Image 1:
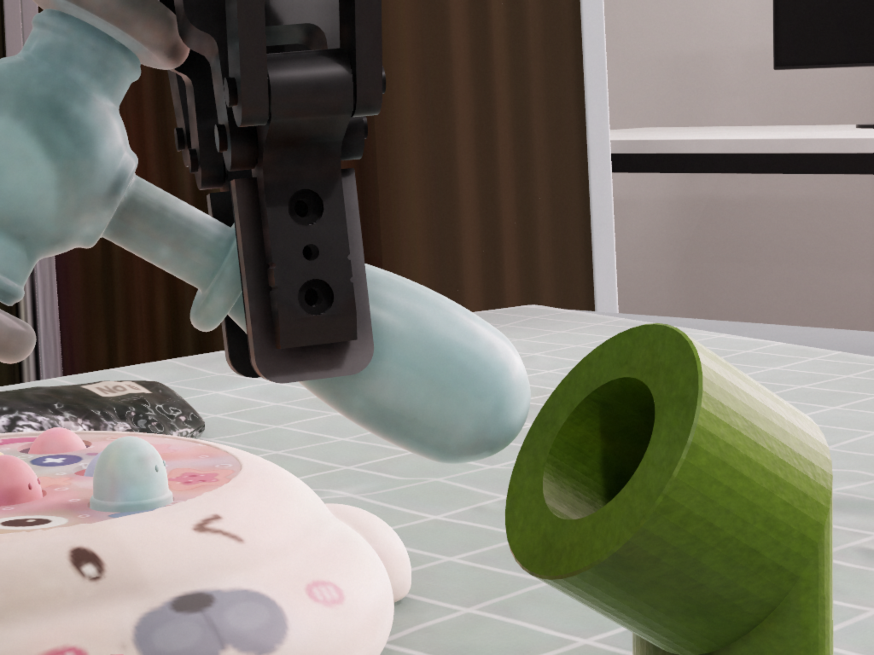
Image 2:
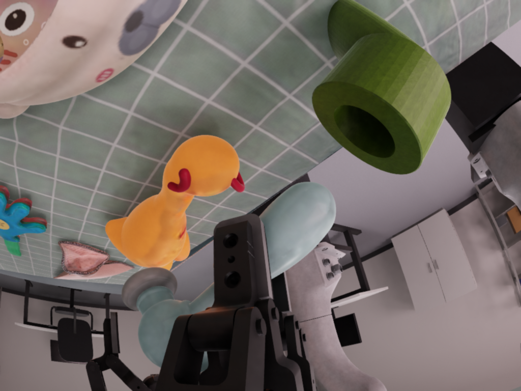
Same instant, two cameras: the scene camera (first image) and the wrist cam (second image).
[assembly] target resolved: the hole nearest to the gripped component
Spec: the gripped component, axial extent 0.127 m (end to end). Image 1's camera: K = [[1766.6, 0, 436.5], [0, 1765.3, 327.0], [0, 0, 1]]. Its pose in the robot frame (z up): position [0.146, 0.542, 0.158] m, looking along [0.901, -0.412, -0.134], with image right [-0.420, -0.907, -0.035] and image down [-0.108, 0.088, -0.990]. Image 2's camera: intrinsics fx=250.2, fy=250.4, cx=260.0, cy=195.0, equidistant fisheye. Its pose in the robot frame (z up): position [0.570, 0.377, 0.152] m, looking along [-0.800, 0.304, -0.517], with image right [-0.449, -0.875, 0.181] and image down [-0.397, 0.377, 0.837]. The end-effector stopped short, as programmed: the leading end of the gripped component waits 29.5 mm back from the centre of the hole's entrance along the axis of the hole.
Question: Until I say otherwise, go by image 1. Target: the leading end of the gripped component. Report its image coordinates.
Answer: (520, 425)
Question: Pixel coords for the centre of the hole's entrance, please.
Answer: (597, 447)
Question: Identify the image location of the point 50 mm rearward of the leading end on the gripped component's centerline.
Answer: (300, 307)
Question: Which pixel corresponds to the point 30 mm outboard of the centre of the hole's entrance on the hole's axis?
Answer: (492, 381)
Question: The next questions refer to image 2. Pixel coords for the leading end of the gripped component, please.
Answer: (326, 191)
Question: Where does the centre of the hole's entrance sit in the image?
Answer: (363, 133)
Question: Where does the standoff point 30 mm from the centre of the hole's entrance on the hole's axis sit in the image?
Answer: (328, 181)
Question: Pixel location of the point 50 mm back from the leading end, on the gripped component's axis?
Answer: (257, 259)
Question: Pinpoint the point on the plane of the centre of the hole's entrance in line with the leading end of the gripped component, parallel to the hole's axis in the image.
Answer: (357, 149)
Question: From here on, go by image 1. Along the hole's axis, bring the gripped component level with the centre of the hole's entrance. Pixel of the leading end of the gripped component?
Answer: (628, 491)
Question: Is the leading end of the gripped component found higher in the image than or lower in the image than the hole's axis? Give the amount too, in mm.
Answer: Lower, 4.6 mm
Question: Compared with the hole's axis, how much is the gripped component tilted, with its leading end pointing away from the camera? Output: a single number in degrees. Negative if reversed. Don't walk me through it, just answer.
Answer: -12
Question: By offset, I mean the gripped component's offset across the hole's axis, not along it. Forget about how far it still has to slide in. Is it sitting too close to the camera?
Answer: Yes
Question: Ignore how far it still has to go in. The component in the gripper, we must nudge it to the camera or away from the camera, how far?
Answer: Away from the camera, 19.6 mm.
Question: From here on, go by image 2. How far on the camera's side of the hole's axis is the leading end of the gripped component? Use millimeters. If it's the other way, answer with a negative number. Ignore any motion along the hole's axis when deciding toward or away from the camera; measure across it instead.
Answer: -20.0
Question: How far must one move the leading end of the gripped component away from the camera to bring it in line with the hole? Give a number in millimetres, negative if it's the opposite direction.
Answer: -20.0
